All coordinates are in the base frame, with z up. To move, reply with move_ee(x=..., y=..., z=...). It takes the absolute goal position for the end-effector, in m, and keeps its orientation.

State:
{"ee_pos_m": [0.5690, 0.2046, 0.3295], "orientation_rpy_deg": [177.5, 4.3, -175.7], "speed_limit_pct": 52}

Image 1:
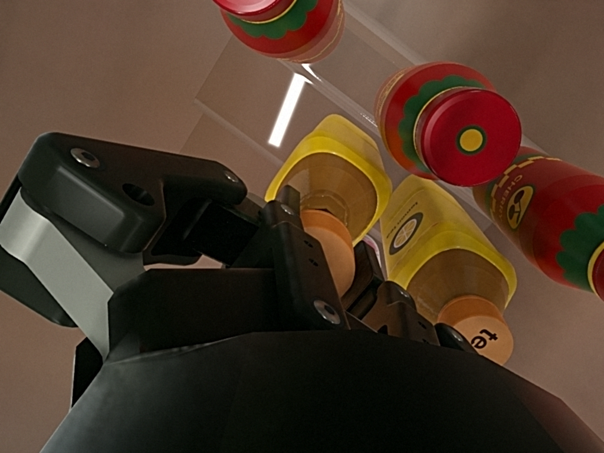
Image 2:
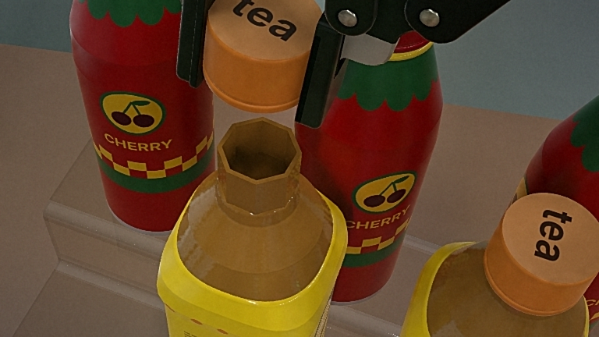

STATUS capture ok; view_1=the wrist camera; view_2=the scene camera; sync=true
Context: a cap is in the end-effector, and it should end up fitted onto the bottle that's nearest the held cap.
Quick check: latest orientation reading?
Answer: [177.5, 4.3, -175.7]
